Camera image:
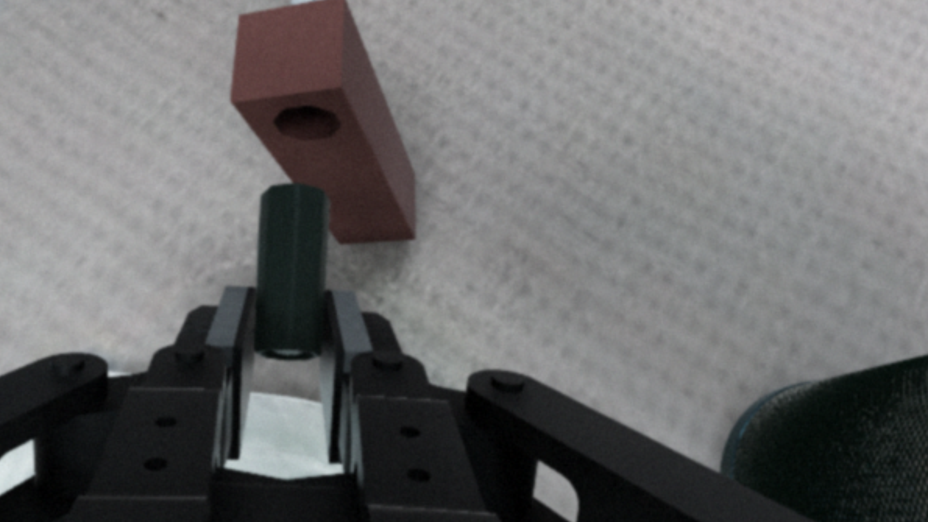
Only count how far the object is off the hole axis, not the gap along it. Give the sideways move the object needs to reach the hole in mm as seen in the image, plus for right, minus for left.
+2 mm
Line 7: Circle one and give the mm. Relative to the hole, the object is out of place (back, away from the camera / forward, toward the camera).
Forward, toward the camera, 7 mm
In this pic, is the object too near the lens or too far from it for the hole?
Too near
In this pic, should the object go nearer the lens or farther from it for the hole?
Farther
